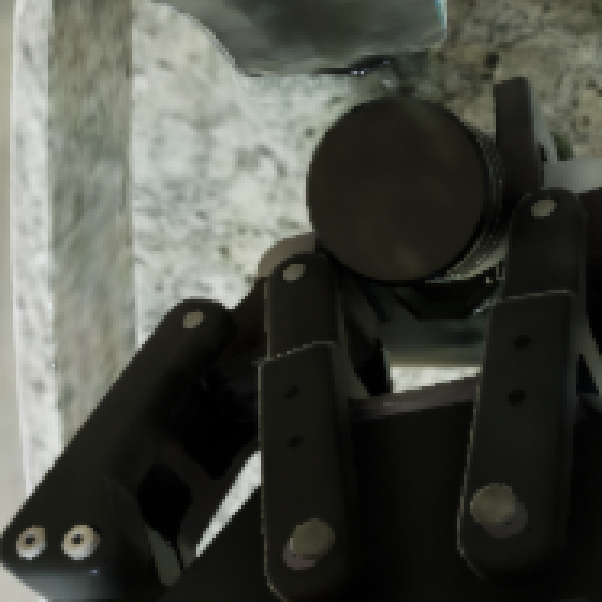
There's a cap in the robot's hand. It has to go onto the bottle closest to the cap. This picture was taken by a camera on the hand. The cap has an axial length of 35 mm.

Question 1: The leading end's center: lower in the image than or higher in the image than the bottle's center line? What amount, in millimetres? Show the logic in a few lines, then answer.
Leading end at (446,201), bottle at (439,263)
Gap along the axis ≈ 15.8 mm
Pushed straight on, it lands at (450,202)
Its miss has a component of 61.6 px toward the top of the picture
Scale that way ≈ 4.75 px/mm
Offset = 61.6 / 4.75 = 13.0 mm
=> 13.0 mm higher
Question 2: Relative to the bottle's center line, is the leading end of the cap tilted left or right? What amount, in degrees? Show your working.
Leading end at (446,201)
30 mm back along its center line: (403,191)
If it were straight, that would be at (436,197)
The difference has a component of 33.1 px left
At about 6.17 px/mm, that's 33.1 / 6.17 = 5.4 mm
Its rear end leans asin(5.4 / 30) = 10° that way, so its leading end points right
=> 10 degrees right
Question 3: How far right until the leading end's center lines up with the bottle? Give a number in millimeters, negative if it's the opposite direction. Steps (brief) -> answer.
Leading end at (446,201), bottle at (439,263)
Gap along the axis ≈ 15.8 mm
Pushed straight on, it lands at (450,202)
Its miss has a component of 11.6 px right
Scale that way ≈ 4.82 px/mm
Offset = 11.6 / 4.82 = 2.4 mm
=> -2.4
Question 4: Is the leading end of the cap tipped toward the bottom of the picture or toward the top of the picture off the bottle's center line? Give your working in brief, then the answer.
Leading end at (446,201)
30 mm back along its center line: (403,191)
If it were straight, that would be at (436,197)
The difference has a component of 5.8 px toward the top of the picture
At about 6.13 px/mm, that's 5.8 / 6.13 = 0.9 mm
Its rear end leans asin(0.9 / 30) = 2° that way, so its leading end points toward the bottom of the picture
=> Down
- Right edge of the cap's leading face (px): (526,200)
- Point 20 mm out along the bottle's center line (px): (432,268)
